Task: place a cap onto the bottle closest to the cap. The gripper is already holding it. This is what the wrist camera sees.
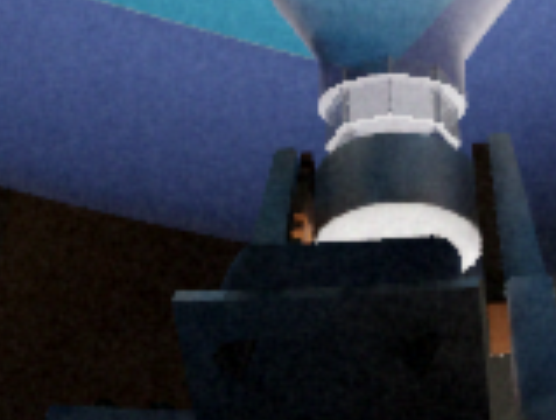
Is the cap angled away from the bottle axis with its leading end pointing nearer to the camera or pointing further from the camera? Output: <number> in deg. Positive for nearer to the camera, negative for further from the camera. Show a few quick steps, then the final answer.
Leading end at (396, 178)
10 mm back along its center line: (397, 222)
If it were straight, that would be at (397, 228)
The difference has a component of 4.3 px nearer to the camera
At about 2.06 px/mm, that's 4.3 / 2.06 = 2.1 mm
Its rear end leans asin(2.1 / 10) = 12° that way, so its leading end points further from the camera
Answer: -12
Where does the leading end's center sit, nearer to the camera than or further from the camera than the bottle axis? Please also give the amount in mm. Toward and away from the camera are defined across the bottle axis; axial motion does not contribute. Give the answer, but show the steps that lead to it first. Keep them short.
Leading end at (396, 178), bottle at (393, 146)
Gap along the axis ≈ 5.0 mm
Pushed straight on, it lands at (395, 154)
Its miss has a component of 8.0 px further from the camera
Scale that way ≈ 2.37 px/mm
Offset = 8.0 / 2.37 = 3.4 mm
Answer: further, 3.4 mm
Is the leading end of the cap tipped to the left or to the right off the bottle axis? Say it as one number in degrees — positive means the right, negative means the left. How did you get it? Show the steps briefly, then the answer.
Leading end at (396, 178)
10 mm back along its center line: (397, 222)
If it were straight, that would be at (397, 228)
The difference has a component of 0.1 px to the right
At about 5.62 px/mm, that's 0.1 / 5.62 = 0.0 mm
Its rear end leans asin(0.0 / 10) = 0° that way
Answer: 0
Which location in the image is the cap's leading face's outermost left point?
(314, 179)
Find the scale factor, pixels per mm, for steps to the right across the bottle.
5.4
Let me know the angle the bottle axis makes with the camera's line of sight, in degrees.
63°
